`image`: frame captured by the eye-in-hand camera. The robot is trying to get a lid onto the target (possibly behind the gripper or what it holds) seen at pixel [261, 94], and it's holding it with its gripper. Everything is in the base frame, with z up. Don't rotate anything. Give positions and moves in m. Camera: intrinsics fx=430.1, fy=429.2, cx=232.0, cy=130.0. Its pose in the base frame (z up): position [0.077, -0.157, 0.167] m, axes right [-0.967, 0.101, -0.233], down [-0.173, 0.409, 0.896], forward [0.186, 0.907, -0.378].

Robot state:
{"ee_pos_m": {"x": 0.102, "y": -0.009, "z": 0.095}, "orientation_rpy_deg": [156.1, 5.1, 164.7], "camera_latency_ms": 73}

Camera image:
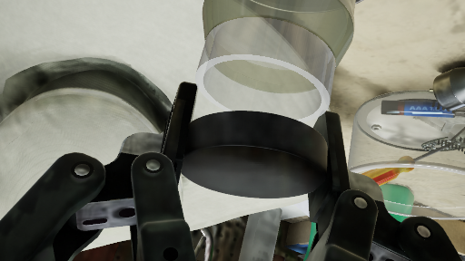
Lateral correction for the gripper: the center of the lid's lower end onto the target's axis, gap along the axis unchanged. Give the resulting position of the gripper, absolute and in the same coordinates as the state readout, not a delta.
{"x": 0.100, "y": -0.035, "z": 0.095}
